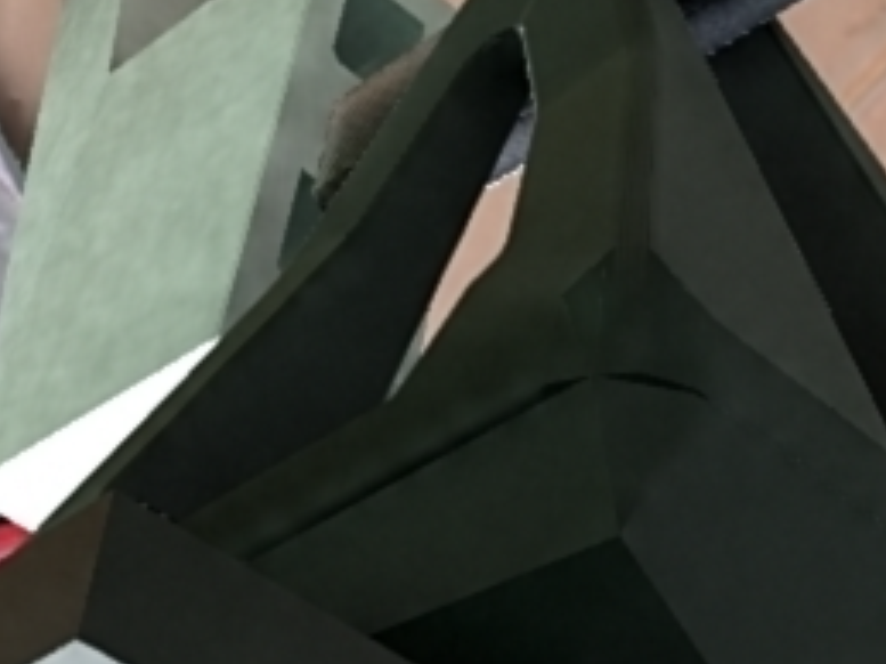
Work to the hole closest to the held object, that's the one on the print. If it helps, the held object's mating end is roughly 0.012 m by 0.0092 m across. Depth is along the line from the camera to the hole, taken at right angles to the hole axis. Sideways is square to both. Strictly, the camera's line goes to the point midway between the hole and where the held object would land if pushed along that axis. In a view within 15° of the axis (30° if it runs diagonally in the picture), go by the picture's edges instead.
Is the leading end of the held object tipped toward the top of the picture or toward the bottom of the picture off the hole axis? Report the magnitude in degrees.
0 degrees
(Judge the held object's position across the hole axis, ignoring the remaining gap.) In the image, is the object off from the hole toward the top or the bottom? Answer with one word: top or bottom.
top
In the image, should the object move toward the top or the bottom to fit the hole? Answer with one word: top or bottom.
bottom
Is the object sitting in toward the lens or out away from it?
in
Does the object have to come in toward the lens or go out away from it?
out
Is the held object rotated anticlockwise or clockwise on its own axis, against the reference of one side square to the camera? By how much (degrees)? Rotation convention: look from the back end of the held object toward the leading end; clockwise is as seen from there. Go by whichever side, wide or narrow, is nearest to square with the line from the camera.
34 degrees anticlockwise
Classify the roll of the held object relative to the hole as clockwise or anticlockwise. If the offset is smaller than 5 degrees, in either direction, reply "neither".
neither
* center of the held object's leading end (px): (361, 178)
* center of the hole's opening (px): (329, 248)
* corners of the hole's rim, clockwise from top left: (301, 168), (381, 225), (357, 331), (274, 274)
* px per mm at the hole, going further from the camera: 7.1
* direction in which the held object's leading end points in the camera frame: [-0.70, 0.40, 0.59]
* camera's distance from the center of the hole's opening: 20.5 cm
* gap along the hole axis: 10.9 mm
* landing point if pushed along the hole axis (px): (281, 227)
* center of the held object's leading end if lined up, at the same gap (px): (408, 200)
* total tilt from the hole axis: 1 degree
